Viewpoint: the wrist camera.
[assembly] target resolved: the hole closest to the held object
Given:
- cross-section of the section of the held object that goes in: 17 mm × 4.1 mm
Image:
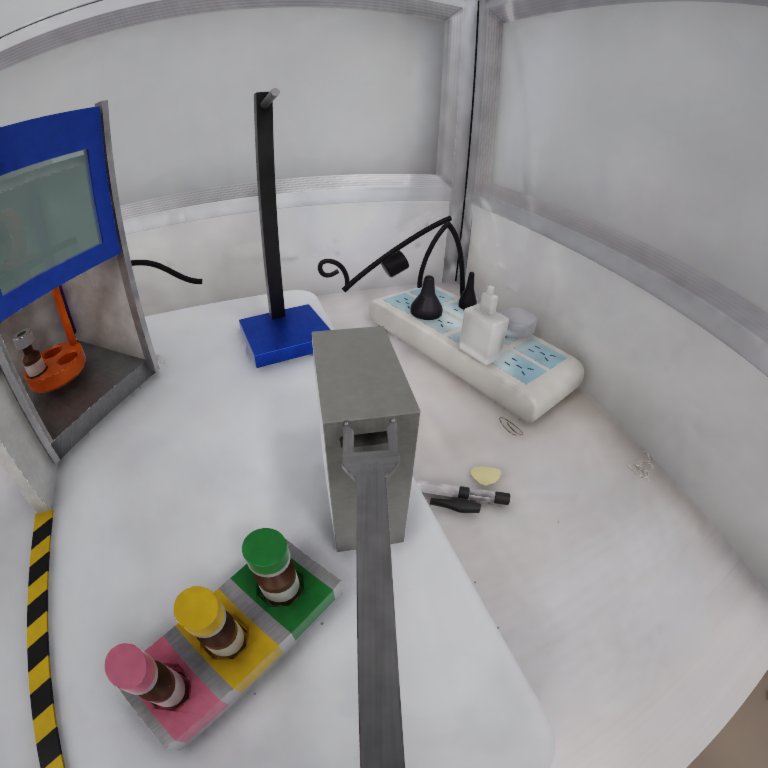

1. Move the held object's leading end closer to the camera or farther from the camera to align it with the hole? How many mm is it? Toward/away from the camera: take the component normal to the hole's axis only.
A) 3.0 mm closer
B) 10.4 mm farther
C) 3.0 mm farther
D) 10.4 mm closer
B
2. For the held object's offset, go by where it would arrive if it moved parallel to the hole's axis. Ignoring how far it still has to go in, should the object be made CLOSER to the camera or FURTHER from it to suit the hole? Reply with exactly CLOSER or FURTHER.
FURTHER
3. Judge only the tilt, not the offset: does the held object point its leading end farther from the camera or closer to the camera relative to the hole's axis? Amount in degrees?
2° farther
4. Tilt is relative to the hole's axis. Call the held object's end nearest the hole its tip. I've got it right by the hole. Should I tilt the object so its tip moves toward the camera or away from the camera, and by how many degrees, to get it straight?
Tip toward the camera, 2°
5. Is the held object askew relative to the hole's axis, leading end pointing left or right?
Right
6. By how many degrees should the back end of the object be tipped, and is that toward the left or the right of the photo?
9°, toward the right.
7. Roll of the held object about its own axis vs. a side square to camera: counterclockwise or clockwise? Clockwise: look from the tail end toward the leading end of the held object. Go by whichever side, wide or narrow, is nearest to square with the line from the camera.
Counterclockwise
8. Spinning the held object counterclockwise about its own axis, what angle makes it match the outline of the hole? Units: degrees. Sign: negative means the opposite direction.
-5
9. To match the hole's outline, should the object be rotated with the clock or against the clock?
with
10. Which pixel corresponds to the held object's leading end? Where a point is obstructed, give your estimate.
(369, 420)
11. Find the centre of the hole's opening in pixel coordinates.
(366, 439)
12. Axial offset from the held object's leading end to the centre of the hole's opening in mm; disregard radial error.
2.4 mm
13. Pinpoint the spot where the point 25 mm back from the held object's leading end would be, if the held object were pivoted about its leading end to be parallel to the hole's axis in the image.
(386, 481)
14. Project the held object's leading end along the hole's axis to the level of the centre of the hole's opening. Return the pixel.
(368, 415)
